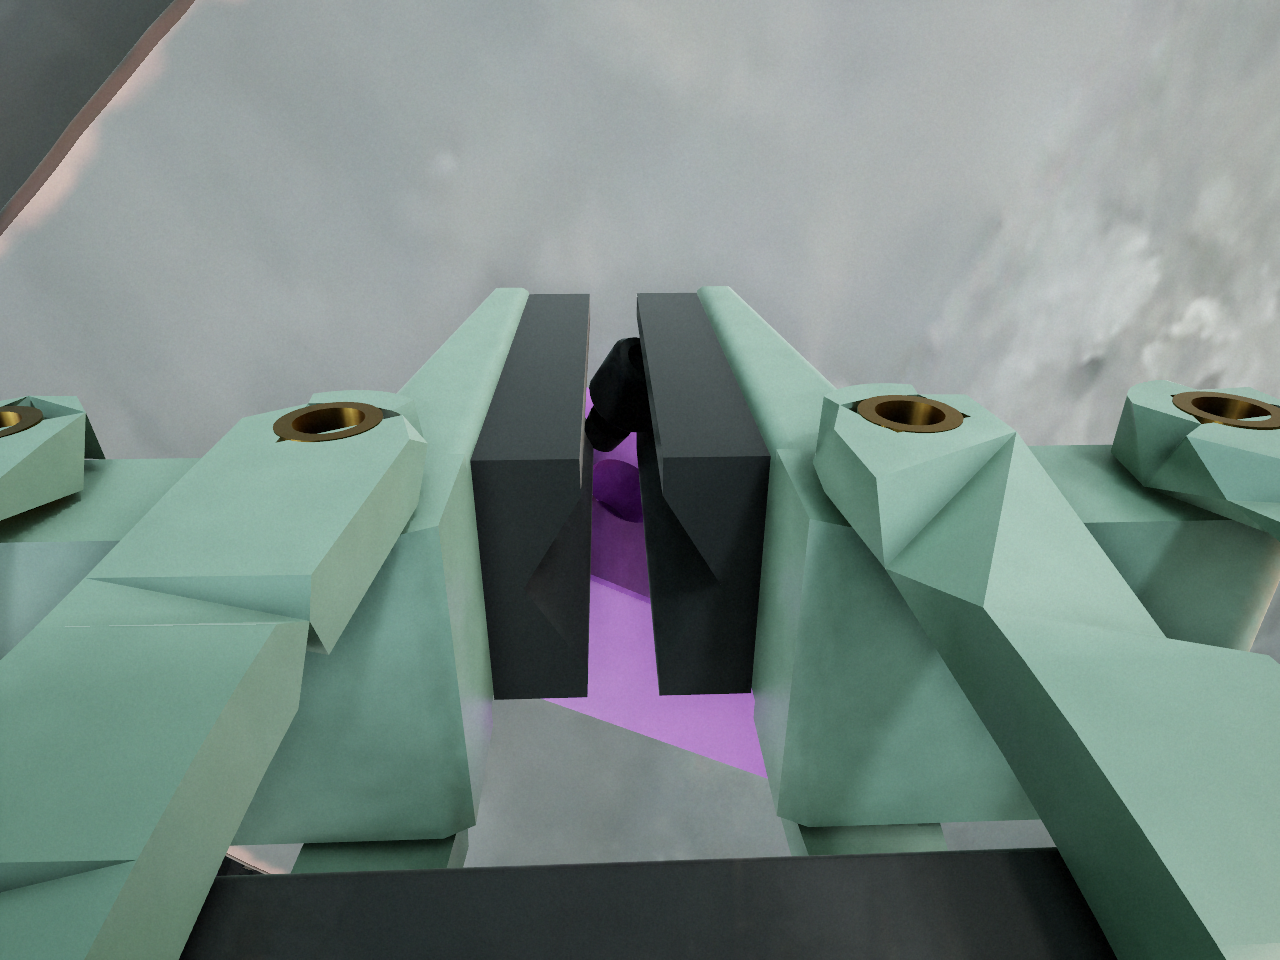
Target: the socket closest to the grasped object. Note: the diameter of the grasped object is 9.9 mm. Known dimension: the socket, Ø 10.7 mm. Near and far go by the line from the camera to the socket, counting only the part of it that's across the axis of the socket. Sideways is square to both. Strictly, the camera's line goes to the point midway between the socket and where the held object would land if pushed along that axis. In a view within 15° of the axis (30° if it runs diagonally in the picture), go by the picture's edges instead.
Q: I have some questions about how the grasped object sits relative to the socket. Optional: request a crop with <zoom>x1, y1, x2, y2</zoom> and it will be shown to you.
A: <zoom>480, 310, 700, 530</zoom>
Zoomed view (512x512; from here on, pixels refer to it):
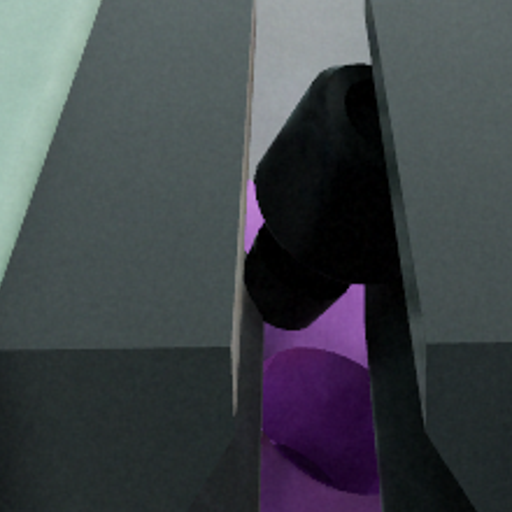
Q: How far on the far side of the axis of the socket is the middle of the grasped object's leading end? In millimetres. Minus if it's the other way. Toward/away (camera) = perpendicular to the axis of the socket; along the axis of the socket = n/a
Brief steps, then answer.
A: Leading end at (274, 300), socket at (337, 419)
Gap along the axis ≈ 3.4 mm
Pushed straight in, it lands at (249, 338)
Its miss has a component of 16.4 px farther from the camera
Scale that way ≈ 11.23 px/mm
Offset = 16.4 / 11.23 = 1.5 mm
So: 1.5
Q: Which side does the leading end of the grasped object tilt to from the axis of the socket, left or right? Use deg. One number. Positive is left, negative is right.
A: 2
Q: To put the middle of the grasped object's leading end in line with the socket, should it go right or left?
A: right
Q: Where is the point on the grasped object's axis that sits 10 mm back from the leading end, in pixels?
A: (359, 181)
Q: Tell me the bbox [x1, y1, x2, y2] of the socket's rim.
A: [252, 347, 420, 495]
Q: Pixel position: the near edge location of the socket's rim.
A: (303, 473)
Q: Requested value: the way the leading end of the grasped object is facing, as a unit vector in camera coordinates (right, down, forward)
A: [-0.49, 0.60, 0.63]
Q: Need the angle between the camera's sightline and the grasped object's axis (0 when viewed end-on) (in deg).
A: 51°
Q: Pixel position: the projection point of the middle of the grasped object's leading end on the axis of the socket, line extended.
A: (364, 382)
